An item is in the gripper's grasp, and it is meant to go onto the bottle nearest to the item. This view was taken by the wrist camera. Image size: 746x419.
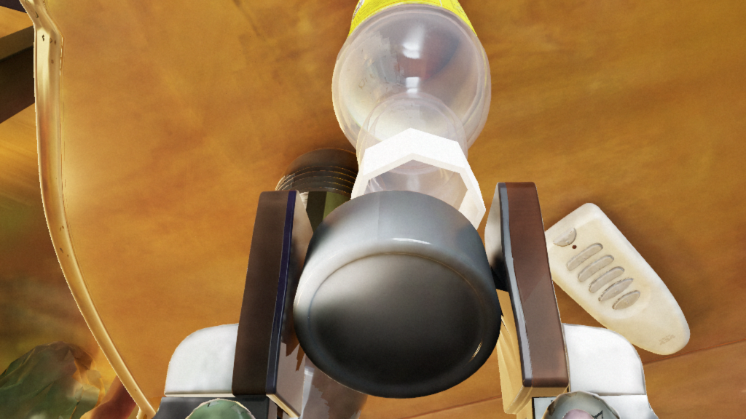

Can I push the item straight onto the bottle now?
Not yet. Shift the item 4.6 mm right and 1.8 mm toward the camera. Then slide it straight on.
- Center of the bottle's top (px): (416, 215)
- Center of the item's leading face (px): (395, 267)
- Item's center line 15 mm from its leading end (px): (396, 318)
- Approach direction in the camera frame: [0.03, -0.50, 0.87]
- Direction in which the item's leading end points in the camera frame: [0.03, -0.50, 0.87]
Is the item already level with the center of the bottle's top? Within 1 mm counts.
No
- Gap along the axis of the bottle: 16.6 mm
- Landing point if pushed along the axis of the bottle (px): (395, 222)
